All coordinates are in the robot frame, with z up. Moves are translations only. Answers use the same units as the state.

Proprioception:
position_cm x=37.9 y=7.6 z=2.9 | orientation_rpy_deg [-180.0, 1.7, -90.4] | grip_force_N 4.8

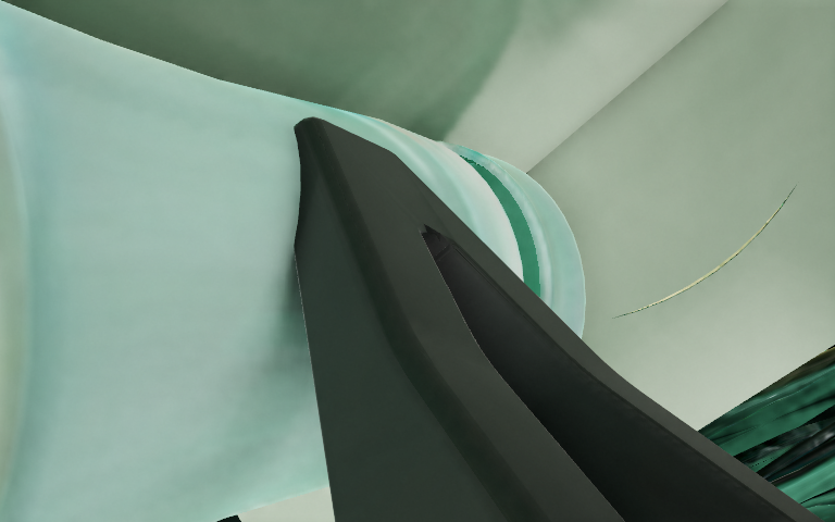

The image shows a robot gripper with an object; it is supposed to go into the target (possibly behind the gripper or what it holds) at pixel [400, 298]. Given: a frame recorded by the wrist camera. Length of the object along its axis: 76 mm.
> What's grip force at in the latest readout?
4.8 N
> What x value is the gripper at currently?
37.9
